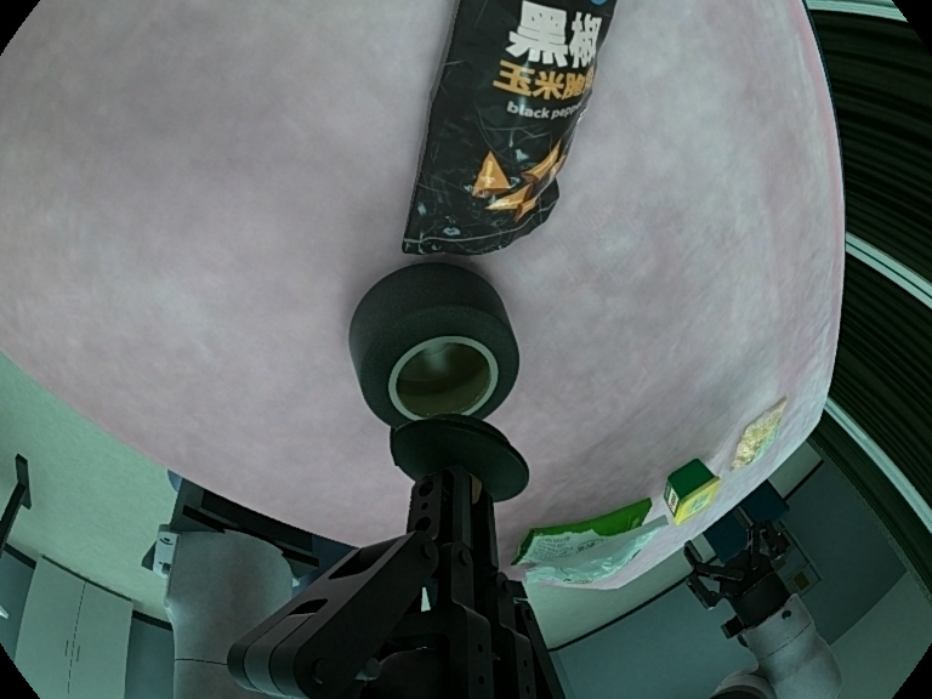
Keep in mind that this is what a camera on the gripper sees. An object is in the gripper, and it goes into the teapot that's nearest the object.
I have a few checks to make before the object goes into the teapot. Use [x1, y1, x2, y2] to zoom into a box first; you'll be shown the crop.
[360, 270, 610, 520]
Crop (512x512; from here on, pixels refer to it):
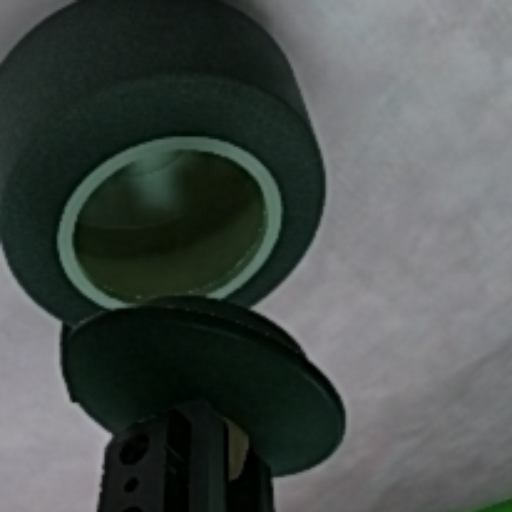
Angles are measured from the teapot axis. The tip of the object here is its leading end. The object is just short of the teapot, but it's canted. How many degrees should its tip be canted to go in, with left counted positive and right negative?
+29.6°
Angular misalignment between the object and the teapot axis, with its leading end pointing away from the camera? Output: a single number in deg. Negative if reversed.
-0.6
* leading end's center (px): (213, 358)
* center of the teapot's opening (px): (172, 234)
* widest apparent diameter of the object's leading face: 196 px
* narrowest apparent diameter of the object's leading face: 107 px
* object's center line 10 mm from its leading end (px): (201, 396)
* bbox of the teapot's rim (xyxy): [73, 150, 268, 306]
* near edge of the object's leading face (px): (191, 293)
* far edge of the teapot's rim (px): (194, 301)
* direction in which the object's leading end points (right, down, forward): [0.25, -0.64, 0.73]
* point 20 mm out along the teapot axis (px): (190, 288)
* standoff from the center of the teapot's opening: 42.2 mm
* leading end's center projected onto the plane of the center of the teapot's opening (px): (172, 235)
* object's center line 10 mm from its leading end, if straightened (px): (226, 393)
